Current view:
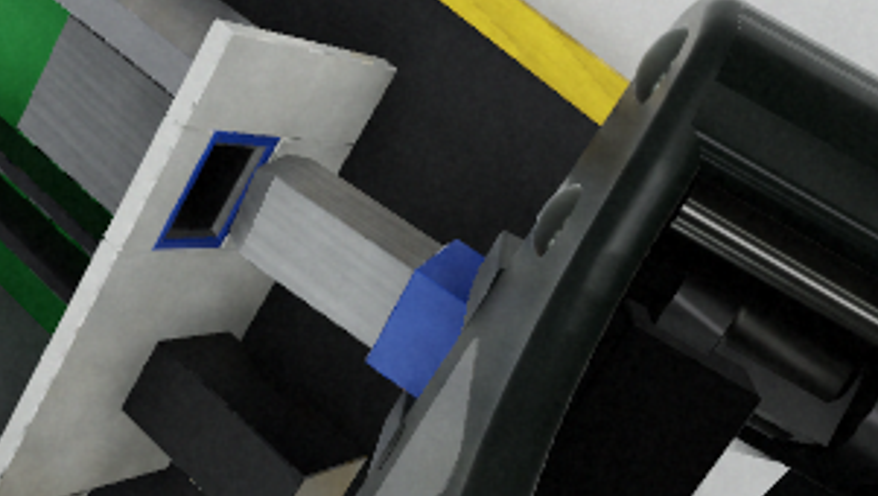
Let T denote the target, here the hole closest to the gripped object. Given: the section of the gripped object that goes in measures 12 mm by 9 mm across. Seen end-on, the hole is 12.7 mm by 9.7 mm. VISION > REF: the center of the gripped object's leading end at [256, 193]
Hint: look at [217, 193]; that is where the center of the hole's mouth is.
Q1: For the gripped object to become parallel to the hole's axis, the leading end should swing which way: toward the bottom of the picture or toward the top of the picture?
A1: Up

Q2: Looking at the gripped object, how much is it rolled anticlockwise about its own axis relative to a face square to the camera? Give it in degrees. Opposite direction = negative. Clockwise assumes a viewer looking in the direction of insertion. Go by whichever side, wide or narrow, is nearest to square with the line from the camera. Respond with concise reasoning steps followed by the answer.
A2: Across its leading end, its midline runs from [240, 229] to [272, 156]
Square to the camera, that would run from [230, 230] to [282, 156]
So it's rolled about 30° anticlockwise
Answer: 30

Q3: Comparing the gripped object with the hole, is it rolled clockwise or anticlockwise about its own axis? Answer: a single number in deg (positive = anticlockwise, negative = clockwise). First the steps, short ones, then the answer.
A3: Across its leading end, its midline runs from [240, 229] to [272, 156]
Matched to the hole, that would run from [236, 230] to [277, 154]
So it's rolled about 12° anticlockwise
Answer: 12

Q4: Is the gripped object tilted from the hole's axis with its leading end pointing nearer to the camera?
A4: Yes

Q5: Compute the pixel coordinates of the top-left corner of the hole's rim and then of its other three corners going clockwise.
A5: [216, 145], [267, 149], [218, 238], [166, 239]

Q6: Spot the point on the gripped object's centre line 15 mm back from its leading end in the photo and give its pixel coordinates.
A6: [355, 261]

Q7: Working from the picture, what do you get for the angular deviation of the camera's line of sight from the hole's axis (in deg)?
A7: 60

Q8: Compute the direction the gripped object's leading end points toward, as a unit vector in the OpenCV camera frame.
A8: [-0.79, -0.55, 0.26]

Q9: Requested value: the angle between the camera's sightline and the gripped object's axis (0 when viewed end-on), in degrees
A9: 71

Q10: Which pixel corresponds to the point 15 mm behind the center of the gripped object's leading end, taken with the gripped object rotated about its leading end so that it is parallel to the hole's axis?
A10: [343, 265]

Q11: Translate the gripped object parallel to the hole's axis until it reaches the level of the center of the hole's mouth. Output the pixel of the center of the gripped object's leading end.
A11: [234, 175]

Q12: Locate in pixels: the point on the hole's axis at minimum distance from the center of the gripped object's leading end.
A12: [239, 212]
